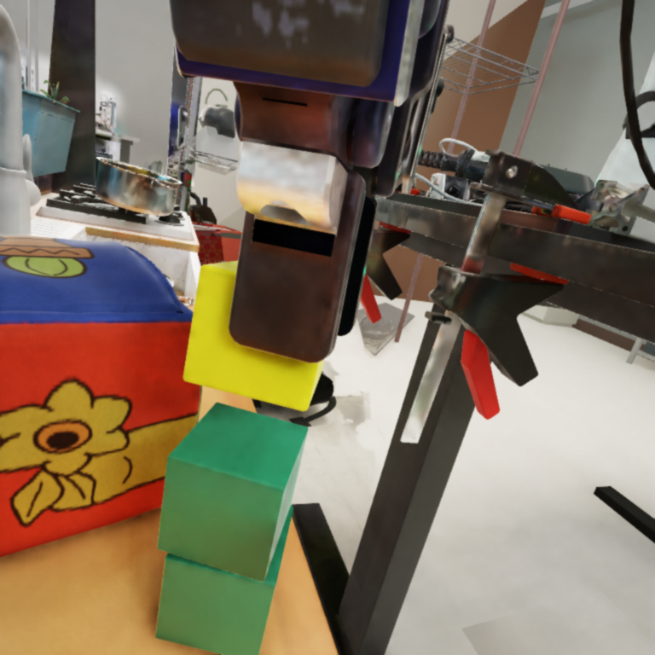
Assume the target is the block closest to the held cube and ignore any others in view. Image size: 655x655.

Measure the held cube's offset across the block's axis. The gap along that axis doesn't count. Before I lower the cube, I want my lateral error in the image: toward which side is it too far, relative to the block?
The right.
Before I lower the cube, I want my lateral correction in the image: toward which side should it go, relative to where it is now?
The left.
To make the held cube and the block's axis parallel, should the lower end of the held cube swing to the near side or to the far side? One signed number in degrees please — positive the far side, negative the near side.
5.3
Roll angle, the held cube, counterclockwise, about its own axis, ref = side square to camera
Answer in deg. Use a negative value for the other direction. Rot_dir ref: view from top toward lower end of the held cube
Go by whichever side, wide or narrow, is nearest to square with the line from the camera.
-10.6
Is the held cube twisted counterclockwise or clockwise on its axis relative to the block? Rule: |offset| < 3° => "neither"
neither
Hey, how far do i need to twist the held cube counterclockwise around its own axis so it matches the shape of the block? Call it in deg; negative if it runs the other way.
-2.1
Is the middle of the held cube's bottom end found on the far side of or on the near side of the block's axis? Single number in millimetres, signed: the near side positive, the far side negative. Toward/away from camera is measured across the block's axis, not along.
-0.7
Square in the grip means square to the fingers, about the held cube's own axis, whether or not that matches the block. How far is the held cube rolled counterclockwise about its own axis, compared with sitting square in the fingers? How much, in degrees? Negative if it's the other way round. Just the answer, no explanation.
6.5
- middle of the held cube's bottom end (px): [259, 377]
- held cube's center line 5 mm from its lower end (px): [263, 359]
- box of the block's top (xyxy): [165, 400, 309, 489]
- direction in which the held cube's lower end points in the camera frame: [-0.23, 0.95, 0.21]
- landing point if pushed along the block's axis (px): [248, 437]
